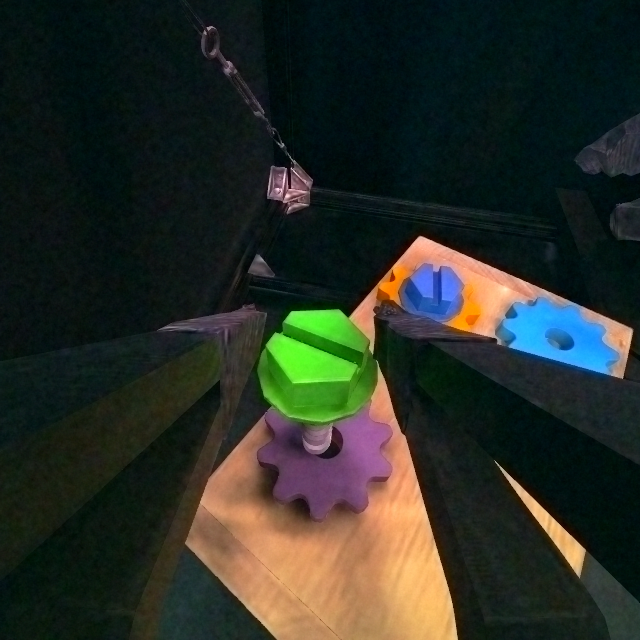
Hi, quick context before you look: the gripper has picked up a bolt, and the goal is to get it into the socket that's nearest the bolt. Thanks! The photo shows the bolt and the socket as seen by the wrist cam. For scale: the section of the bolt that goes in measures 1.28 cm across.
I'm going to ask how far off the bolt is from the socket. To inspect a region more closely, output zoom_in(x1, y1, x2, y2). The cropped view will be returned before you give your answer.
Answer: zoom_in(230, 380, 350, 500)
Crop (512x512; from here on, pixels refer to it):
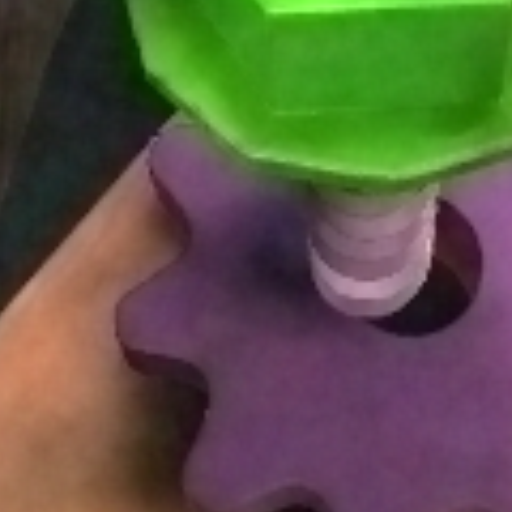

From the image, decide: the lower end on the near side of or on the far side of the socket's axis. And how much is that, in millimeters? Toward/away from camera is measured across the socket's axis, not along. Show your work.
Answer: Lower end at [369, 260], socket at [410, 260]
Gap along the axis ≈ 3.5 mm
Pushed straight in, it lands at [369, 272]
Its miss has a component of 14.9 px to the near side
Scale that way ≈ 10.95 px/mm
Offset = 14.9 / 10.95 = 1.4 mm
Answer: 1.4 mm to the near side

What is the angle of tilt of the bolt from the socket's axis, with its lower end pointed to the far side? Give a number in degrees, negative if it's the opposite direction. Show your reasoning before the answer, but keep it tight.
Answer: If it were straight, the bolt would be seen about 18° from end-on
It's seen about 23° from end-on
Its tail end leans 23 - 18 = 5° to the far side, so its lower end points to the near side
Answer: -5
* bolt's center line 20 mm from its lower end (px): [371, 155]
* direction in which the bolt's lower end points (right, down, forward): [-0.01, 0.68, 0.74]
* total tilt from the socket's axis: 5°
